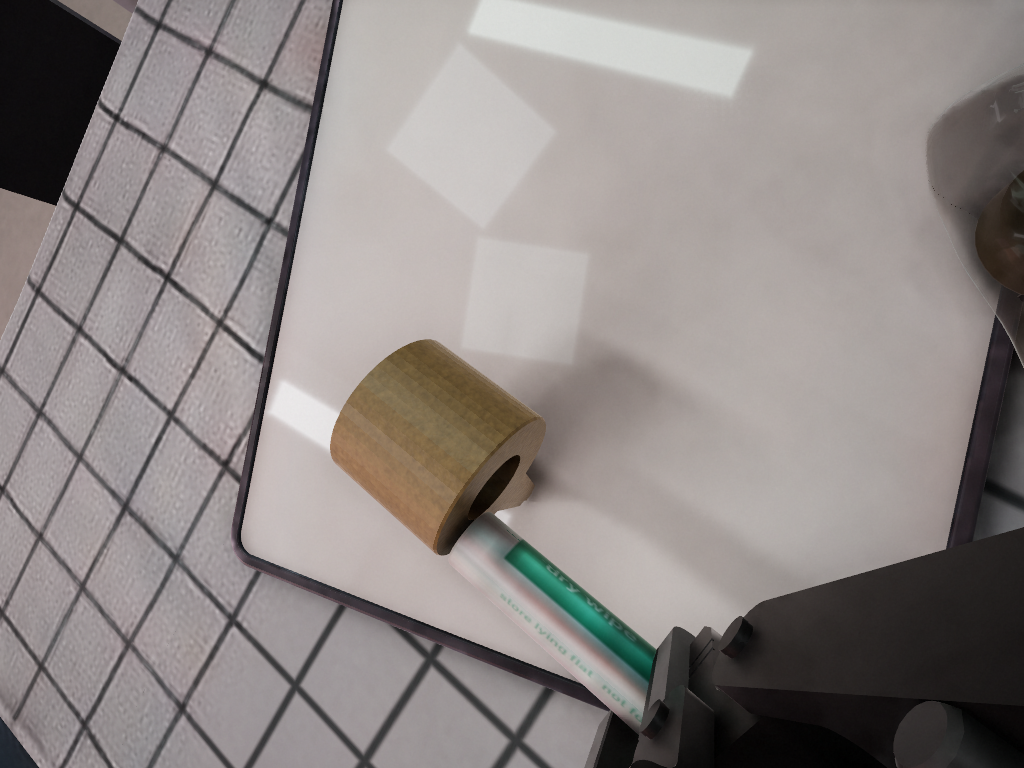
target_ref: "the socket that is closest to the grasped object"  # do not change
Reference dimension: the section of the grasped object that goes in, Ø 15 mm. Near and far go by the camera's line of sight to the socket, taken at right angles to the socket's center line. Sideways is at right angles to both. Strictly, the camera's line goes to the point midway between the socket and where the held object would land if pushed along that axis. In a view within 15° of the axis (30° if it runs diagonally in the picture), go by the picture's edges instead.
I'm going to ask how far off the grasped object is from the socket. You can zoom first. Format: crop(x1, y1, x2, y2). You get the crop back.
crop(340, 400, 650, 710)
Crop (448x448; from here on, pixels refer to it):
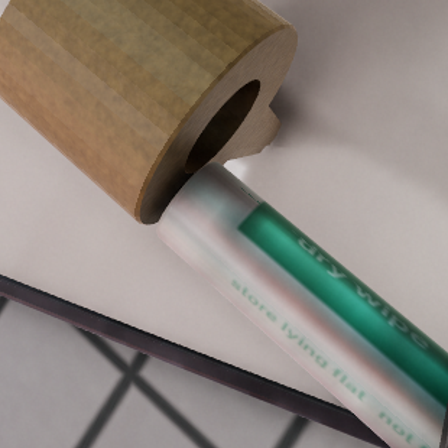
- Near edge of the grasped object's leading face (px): [174, 189]
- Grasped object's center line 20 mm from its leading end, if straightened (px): [280, 278]
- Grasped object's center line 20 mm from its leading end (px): [280, 278]
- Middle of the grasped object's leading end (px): [184, 194]
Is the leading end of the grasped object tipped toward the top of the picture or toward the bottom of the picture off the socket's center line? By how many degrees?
Up, 0.1°
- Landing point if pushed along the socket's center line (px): [177, 189]
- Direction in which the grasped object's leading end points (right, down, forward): [-0.77, -0.56, 0.31]
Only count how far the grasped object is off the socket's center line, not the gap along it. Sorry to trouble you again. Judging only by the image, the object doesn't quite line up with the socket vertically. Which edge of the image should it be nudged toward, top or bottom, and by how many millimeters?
Top, 12.4 mm
